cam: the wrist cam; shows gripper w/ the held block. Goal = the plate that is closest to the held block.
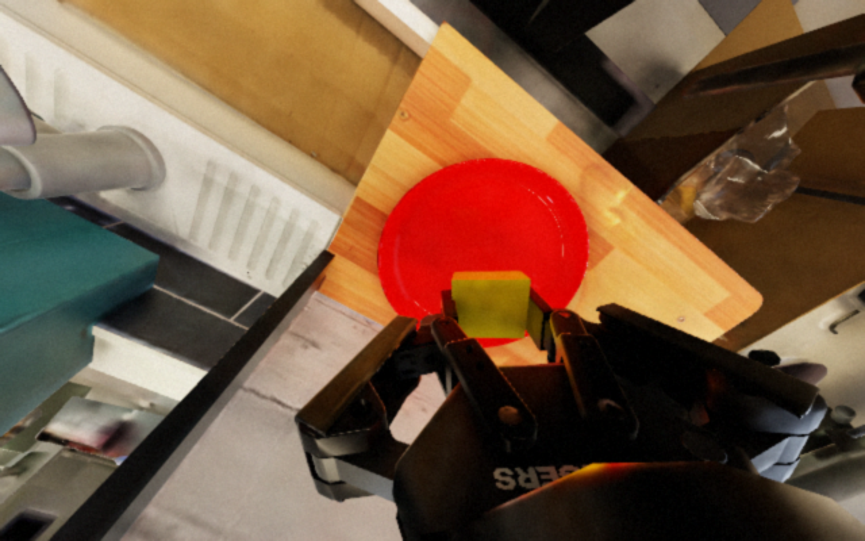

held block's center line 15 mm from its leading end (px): [488, 311]
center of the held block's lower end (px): [486, 297]
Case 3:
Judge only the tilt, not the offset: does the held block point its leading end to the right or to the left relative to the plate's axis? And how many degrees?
5° right
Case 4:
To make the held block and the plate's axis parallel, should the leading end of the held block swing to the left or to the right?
left
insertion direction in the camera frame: [0.03, -0.46, 0.89]
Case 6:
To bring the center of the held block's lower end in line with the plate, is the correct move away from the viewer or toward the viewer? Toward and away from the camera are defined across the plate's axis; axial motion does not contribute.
away
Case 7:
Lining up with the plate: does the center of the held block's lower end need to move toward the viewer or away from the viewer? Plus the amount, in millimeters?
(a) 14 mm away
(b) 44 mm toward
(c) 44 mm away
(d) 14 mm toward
a
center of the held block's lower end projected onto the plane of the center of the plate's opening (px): [475, 256]
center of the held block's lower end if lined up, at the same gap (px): [493, 314]
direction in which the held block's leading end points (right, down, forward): [0.12, -0.47, 0.87]
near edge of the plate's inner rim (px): [452, 167]
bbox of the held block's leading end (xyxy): [454, 270, 521, 322]
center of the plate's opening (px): [480, 270]
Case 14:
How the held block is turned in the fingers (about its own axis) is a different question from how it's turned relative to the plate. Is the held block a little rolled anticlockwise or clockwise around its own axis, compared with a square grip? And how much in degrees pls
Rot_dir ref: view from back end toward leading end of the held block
1° anticlockwise
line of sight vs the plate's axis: 28°
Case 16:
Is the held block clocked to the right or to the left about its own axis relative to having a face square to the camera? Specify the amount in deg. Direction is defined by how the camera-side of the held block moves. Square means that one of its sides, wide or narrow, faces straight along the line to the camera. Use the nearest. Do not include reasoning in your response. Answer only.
6° right
